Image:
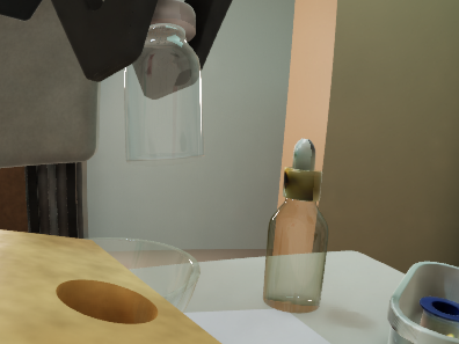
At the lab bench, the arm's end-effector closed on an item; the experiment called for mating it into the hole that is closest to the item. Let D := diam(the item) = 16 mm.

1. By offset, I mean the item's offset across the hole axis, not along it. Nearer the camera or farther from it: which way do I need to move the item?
Nearer the camera.

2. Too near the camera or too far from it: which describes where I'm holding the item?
Too far from it.

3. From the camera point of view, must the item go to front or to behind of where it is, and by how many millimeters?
To front, 5.9 mm

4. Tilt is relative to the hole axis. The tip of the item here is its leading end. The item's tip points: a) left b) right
b

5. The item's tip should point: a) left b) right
a

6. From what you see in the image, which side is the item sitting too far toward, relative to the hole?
The right

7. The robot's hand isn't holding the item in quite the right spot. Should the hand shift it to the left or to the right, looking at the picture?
It should shift it to the left.

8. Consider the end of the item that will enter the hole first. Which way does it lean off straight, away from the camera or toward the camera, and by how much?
Toward the camera, 11°

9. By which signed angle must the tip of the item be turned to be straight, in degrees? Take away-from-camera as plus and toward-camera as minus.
+11°

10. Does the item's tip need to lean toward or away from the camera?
It needs to lean away from the camera.
